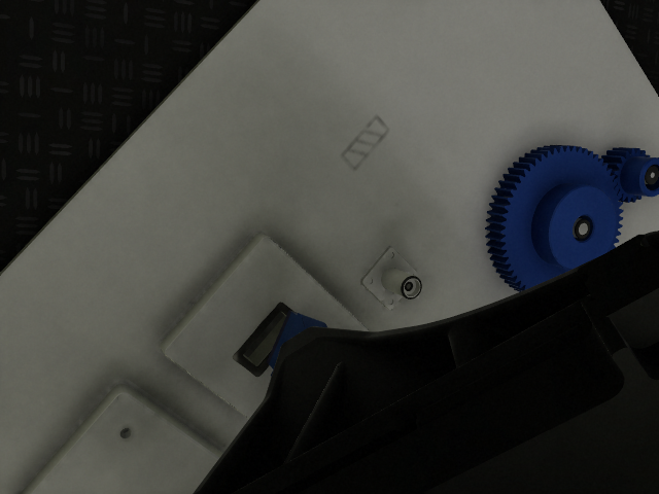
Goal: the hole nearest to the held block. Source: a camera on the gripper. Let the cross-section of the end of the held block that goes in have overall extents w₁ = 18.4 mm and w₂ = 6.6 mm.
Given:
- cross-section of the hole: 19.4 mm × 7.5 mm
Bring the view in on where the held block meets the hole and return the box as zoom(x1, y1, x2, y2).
zoom(190, 250, 320, 380)
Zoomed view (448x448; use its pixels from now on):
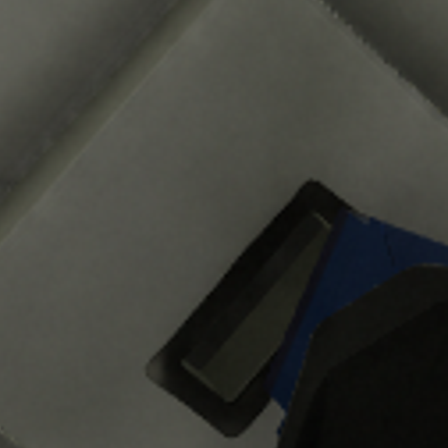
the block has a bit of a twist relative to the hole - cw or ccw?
ccw
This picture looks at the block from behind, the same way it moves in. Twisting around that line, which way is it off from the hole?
Counterclockwise.
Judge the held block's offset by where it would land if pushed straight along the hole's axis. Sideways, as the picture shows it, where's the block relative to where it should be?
Too far right
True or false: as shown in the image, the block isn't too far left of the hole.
True
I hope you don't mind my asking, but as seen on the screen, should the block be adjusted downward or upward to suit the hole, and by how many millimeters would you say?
Downward, 2.7 mm
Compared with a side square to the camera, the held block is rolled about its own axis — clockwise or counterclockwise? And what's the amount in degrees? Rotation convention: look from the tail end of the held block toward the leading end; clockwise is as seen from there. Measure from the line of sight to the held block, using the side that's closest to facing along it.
20.9 degrees counterclockwise
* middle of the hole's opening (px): [272, 308]
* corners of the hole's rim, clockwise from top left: [312, 207], [364, 253], [233, 408], [178, 364]
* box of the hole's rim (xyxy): [178, 207, 364, 408]
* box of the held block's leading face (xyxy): [261, 205, 400, 406]
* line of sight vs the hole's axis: 26.0 degrees
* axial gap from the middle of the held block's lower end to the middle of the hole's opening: 9.4 mm
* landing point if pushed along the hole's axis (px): [297, 278]
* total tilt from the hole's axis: 1.4 degrees
